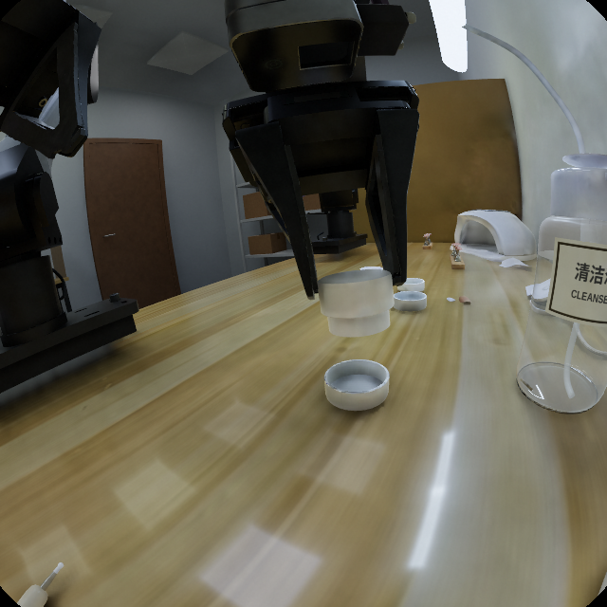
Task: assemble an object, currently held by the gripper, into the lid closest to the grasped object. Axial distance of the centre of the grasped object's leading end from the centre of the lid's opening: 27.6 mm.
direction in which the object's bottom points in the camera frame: [0.15, 0.96, 0.22]
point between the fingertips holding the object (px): (356, 287)
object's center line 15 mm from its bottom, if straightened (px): (358, 295)
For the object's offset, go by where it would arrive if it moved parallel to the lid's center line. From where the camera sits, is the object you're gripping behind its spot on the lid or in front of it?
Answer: In front
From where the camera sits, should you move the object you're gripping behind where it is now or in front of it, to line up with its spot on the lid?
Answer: Behind
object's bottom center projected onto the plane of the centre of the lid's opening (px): (360, 376)
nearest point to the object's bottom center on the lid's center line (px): (354, 324)
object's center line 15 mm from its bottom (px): (356, 294)
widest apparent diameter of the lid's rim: 60 px
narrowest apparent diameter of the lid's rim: 31 px
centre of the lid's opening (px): (356, 374)
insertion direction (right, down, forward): [0.10, 0.95, 0.28]
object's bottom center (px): (359, 325)
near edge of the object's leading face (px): (360, 336)
